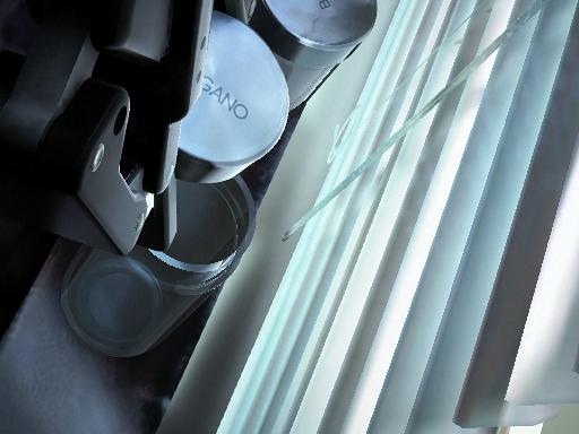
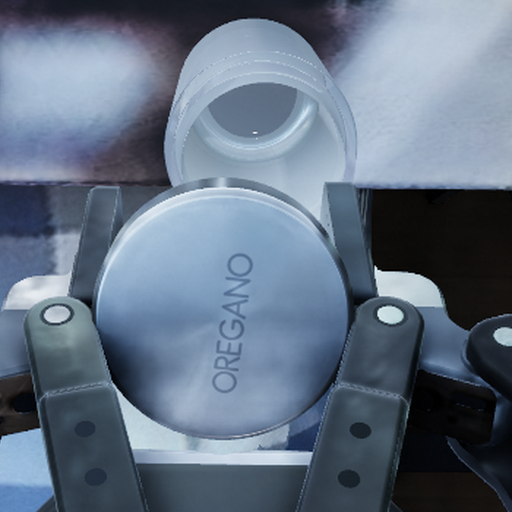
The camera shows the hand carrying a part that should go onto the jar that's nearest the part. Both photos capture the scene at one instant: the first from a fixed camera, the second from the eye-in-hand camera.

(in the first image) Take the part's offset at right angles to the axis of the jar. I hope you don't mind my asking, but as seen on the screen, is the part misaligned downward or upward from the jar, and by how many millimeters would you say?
Upward, 14 mm

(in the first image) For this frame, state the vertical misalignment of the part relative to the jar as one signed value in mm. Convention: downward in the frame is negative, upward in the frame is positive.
+14 mm

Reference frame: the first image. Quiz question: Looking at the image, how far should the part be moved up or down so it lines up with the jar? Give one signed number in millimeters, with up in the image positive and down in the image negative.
-14 mm

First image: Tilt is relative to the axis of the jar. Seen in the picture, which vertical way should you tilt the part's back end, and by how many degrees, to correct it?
Up, 2°

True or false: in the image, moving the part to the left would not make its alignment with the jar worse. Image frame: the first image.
False

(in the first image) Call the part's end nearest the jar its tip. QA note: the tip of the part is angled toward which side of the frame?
Left
